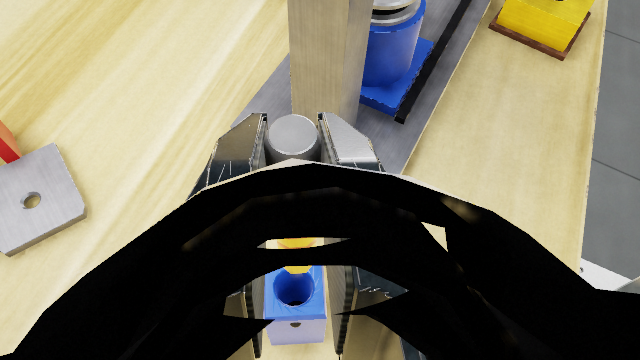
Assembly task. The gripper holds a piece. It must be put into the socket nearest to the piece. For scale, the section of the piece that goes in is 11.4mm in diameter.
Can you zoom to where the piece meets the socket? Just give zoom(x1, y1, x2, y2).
zoom(240, 220, 350, 330)
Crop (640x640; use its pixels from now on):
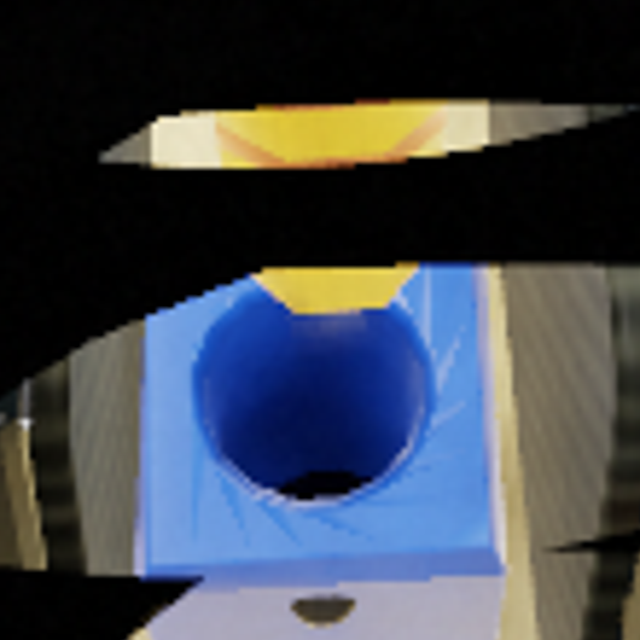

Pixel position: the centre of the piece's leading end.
[333, 214]

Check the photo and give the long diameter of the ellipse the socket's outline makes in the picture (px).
229 px

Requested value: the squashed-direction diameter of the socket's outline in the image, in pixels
220 px

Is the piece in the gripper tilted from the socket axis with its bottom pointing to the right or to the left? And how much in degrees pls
0 degrees

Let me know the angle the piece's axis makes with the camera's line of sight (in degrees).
22 degrees

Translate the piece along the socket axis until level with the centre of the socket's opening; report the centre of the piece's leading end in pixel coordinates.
[342, 387]

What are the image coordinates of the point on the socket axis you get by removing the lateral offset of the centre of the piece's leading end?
[298, 216]

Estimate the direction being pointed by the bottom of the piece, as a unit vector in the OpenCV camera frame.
[-0.03, 0.52, 0.85]
